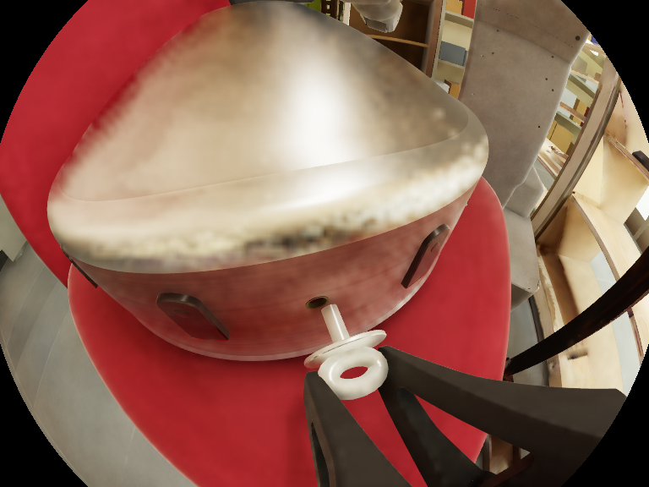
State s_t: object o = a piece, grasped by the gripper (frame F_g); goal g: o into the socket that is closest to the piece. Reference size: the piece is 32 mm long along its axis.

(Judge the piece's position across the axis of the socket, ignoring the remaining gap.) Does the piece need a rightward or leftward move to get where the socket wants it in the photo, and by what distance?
Leftward, 3 mm
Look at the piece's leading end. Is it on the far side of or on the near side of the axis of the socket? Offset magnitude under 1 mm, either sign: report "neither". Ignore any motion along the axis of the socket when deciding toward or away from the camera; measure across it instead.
Far side
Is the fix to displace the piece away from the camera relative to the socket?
No
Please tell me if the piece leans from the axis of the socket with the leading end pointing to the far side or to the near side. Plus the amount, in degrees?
0°
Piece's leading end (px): (328, 308)
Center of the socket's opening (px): (317, 303)
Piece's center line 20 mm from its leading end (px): (350, 362)
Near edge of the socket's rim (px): (315, 299)
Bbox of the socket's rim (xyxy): [308, 298, 326, 308]
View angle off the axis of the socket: 66°
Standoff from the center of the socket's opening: 0.001 m
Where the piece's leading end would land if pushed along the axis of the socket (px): (327, 304)
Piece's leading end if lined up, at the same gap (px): (318, 307)
